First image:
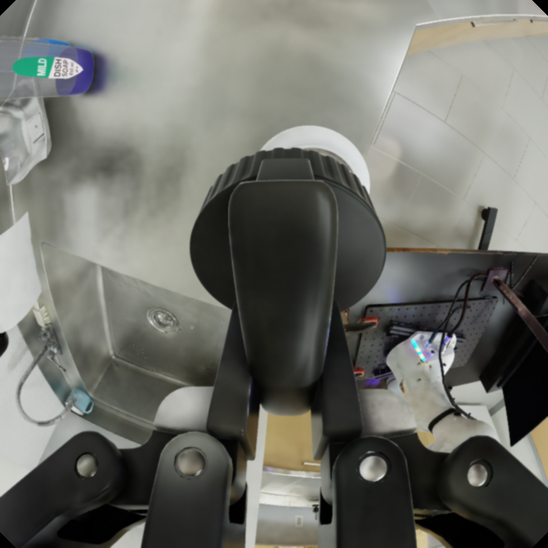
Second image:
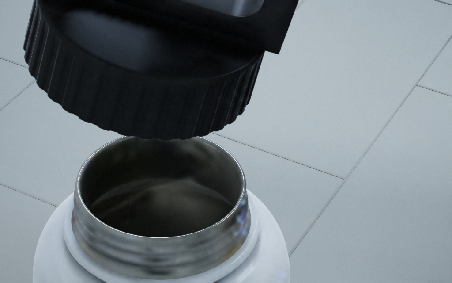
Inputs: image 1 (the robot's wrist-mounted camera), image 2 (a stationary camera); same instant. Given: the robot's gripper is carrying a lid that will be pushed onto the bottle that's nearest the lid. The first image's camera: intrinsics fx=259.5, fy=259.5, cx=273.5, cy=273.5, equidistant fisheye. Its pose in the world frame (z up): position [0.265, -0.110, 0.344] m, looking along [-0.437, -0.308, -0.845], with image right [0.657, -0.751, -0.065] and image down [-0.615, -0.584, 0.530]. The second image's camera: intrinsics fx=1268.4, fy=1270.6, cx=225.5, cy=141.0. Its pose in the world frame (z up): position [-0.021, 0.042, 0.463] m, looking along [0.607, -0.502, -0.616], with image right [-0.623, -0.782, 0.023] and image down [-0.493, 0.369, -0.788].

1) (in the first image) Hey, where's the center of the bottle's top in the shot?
(314, 200)

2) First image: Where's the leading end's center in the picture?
(288, 230)

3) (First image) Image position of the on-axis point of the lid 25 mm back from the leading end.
(287, 275)

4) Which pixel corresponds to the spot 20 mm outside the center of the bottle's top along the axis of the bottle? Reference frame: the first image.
(317, 210)

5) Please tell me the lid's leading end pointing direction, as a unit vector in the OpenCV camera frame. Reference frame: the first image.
[0.05, -0.71, 0.71]

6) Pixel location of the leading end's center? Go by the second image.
(139, 64)

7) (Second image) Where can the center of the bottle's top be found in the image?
(161, 181)

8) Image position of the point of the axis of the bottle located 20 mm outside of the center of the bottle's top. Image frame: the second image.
(160, 134)

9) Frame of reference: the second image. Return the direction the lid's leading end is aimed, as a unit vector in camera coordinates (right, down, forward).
[-0.24, 0.75, 0.62]

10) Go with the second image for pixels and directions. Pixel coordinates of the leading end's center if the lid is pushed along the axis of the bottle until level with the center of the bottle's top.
(142, 209)

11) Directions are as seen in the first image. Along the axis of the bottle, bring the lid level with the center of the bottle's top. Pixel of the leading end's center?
(289, 194)

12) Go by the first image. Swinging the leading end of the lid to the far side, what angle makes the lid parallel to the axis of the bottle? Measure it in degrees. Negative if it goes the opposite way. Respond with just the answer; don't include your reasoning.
12.8

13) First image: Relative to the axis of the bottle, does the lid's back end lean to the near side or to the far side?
far side

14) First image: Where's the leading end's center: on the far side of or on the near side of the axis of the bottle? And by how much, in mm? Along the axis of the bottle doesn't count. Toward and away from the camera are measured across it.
5.3 mm to the near side

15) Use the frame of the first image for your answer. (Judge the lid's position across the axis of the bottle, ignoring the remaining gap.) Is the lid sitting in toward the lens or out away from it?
in
